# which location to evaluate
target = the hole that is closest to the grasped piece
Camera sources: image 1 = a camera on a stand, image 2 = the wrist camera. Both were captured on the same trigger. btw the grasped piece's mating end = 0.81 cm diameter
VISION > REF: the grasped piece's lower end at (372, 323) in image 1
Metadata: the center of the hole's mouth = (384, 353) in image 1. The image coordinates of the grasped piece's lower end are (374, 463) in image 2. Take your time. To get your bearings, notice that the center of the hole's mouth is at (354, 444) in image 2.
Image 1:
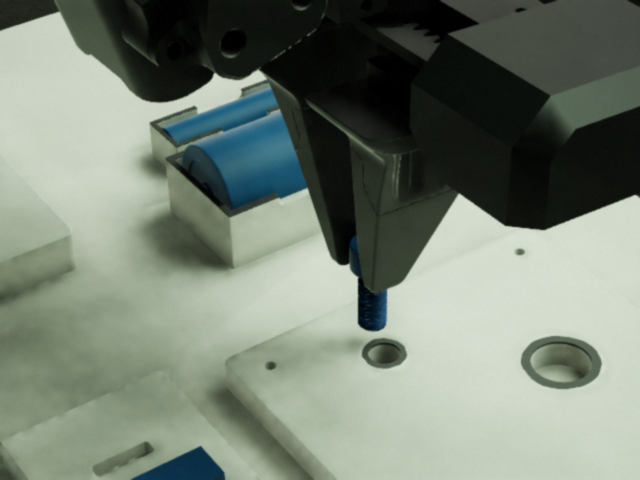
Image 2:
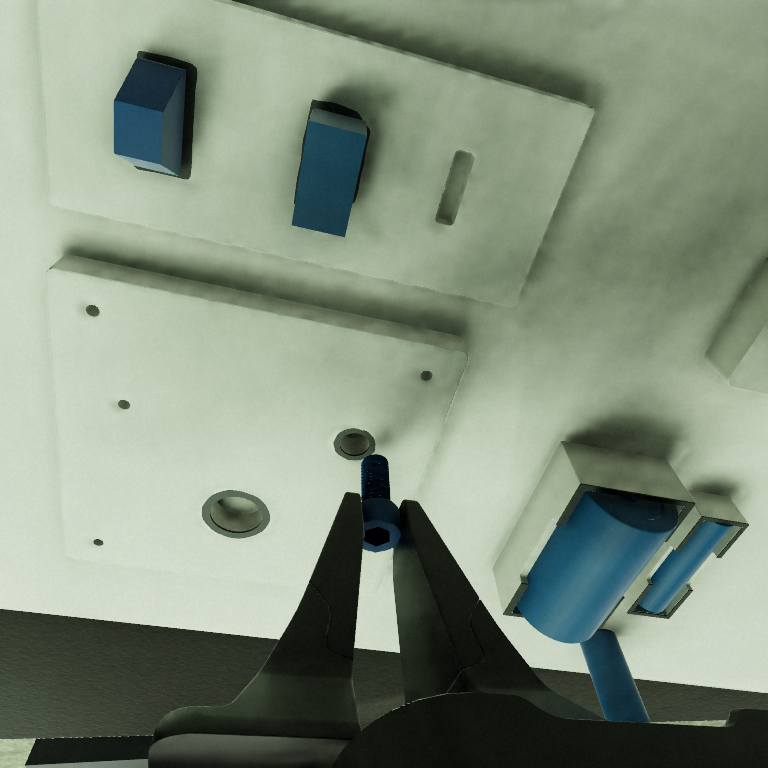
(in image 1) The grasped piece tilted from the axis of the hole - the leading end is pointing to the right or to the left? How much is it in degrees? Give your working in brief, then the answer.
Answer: Leading end at (372, 323)
10 mm back along its center line: (372, 295)
If it were straight, that would be at (372, 295)
The difference has a component of 0.4 px to the right
At about 3.59 px/mm, that's 0.4 / 3.59 = 0.1 mm
Its rear end leans asin(0.1 / 10) = 1° that way, so its leading end points to the left
Answer: Left, 1 degree

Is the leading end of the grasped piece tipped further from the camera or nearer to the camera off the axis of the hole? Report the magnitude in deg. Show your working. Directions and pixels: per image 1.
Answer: Leading end at (372, 323)
10 mm back along its center line: (372, 295)
If it were straight, that would be at (372, 295)
The difference has a component of 0.2 px further from the camera
At about 2.25 px/mm, that's 0.2 / 2.25 = 0.1 mm
Its rear end leans asin(0.1 / 10) = 1° that way, so its leading end points nearer to the camera
Answer: Nearer, 1 degree

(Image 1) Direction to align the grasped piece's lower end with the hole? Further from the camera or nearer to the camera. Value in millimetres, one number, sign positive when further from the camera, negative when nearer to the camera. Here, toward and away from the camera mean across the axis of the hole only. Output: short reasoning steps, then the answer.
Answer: Image 1: leading end at (372, 323), hole at (384, 353)
Image 2: leading end at (374, 463), hole at (354, 444)
Let g be the gap along the axis, d the offset away from image 1's camera, and s the offset to the right in image 1
s ≈ -3.4 mm
In image 1 it looks 8.4 mm out along the axis: 0.76 g + 0.66 d = 8.4
In image 2 it looks 6.1 mm across the axis (right is positive): 0.67 d - 0.74 s = 6.1
Solving: g = 6.4 mm, d = 5.3 mm
Answer: -5.3

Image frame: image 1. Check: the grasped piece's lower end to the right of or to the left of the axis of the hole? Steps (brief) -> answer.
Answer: Leading end at (372, 323), hole at (384, 353)
Gap along the axis ≈ 6.5 mm
Pushed straight in, it lands at (372, 340)
Its miss has a component of 12.0 px to the left
Scale that way ≈ 3.53 px/mm
Offset = 12.0 / 3.53 = 3.4 mm
Answer: Left
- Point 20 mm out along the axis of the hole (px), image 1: (384, 298)
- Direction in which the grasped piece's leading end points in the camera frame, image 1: [0.01, 0.80, 0.59]
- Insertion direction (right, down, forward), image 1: [0.02, 0.80, 0.60]
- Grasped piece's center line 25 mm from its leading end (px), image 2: (376, 527)
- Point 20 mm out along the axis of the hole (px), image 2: (354, 491)
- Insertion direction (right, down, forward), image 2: [-0.04, -0.56, 0.83]
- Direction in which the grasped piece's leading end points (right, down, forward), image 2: [-0.04, -0.57, 0.82]
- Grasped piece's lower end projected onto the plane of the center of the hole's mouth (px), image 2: (374, 449)

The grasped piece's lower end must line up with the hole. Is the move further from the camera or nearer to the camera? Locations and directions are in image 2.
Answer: Nearer

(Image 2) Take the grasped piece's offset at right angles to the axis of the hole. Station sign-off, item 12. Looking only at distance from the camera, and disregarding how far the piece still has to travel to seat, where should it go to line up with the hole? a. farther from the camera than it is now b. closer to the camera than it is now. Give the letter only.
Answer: b
